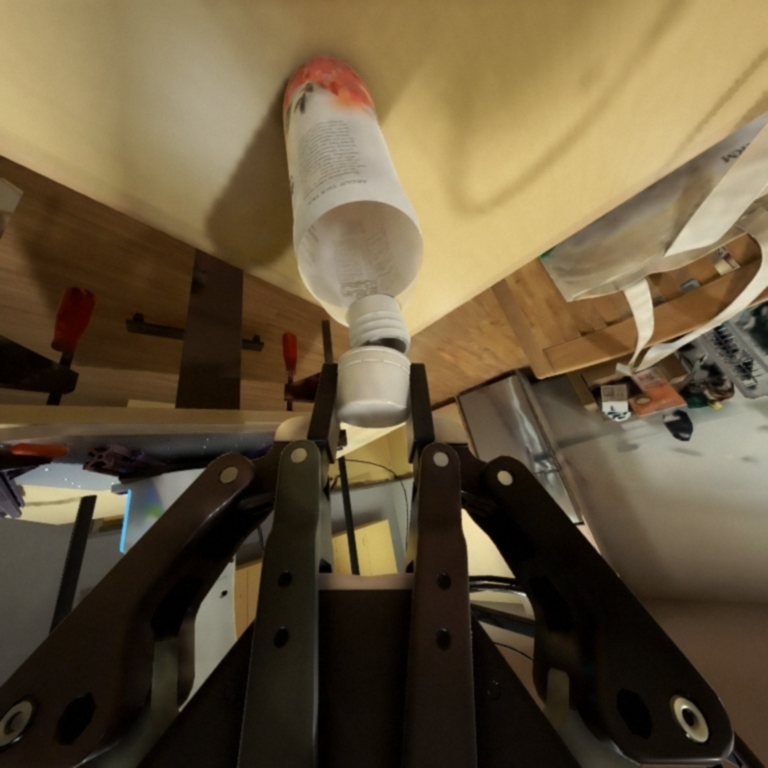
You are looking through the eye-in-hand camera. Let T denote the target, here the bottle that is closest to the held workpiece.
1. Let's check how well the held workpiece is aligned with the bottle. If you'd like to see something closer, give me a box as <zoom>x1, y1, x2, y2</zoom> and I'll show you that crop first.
<zoom>300, 300, 430, 430</zoom>
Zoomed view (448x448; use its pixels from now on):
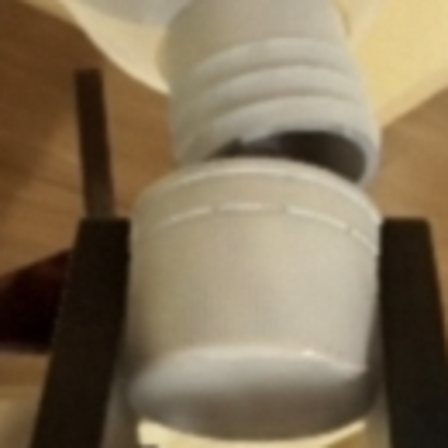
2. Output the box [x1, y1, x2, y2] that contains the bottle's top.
[187, 121, 378, 227]
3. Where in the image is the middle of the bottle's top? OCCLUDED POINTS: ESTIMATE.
(283, 179)
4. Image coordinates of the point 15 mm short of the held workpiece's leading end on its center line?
(253, 338)
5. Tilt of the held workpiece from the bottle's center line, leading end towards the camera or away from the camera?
Away
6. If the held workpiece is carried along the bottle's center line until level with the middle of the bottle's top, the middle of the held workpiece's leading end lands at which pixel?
(249, 196)
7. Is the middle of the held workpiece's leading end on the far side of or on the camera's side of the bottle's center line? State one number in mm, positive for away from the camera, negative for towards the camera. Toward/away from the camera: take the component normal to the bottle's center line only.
2.4
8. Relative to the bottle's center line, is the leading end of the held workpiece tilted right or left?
Right
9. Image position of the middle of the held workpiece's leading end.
(256, 232)
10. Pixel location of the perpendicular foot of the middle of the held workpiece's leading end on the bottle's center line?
(292, 216)
